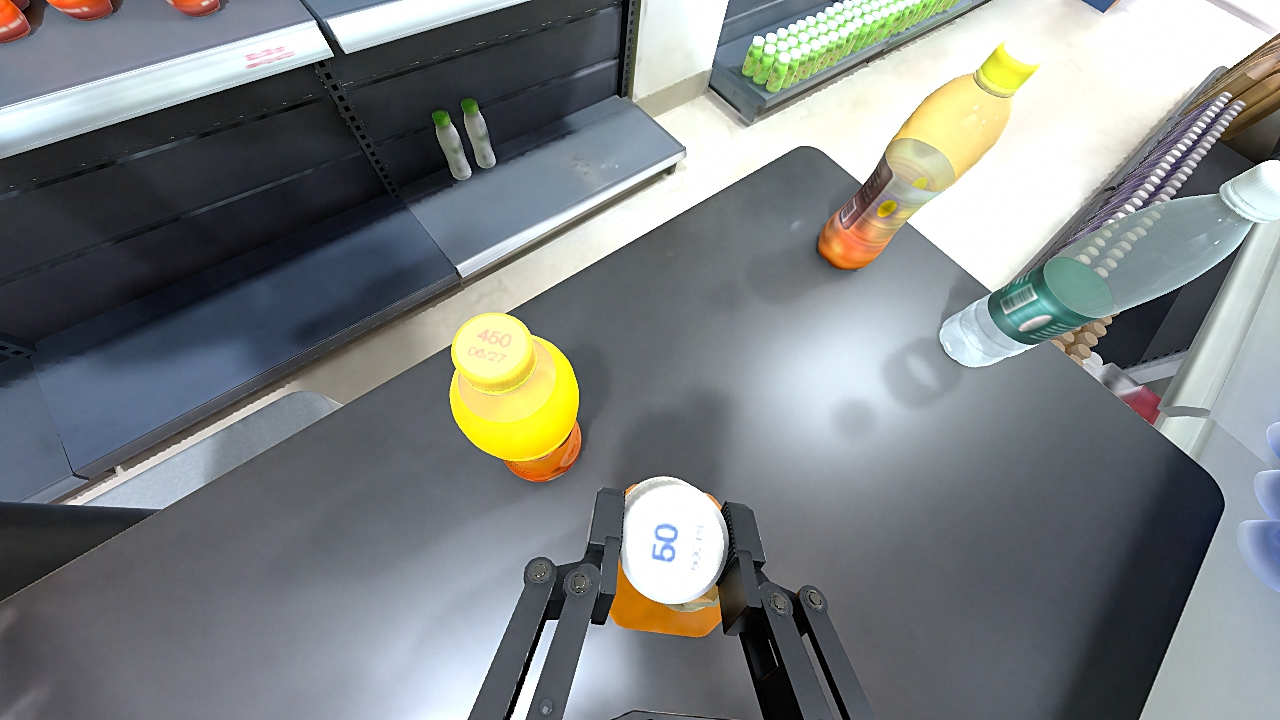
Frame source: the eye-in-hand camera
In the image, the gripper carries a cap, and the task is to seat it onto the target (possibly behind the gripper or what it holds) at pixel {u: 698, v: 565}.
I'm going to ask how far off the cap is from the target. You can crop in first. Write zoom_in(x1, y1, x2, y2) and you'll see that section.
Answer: zoom_in(520, 440, 780, 700)
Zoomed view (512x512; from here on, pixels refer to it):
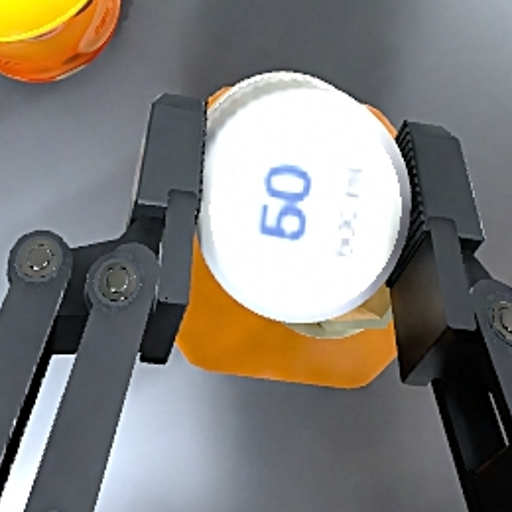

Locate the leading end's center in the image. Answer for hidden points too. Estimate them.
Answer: [282, 171]

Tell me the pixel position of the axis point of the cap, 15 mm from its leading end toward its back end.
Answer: [299, 195]

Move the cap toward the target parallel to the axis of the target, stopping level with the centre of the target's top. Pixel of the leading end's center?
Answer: [273, 172]

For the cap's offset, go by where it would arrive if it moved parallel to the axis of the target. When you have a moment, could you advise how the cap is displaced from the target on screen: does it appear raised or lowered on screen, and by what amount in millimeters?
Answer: Raised, 12 mm

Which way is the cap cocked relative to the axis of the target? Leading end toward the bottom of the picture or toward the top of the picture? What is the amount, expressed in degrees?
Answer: up, 13 degrees

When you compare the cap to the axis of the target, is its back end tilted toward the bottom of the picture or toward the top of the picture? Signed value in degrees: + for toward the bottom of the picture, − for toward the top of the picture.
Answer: +13

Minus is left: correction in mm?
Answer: 13 mm

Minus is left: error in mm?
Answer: -13 mm
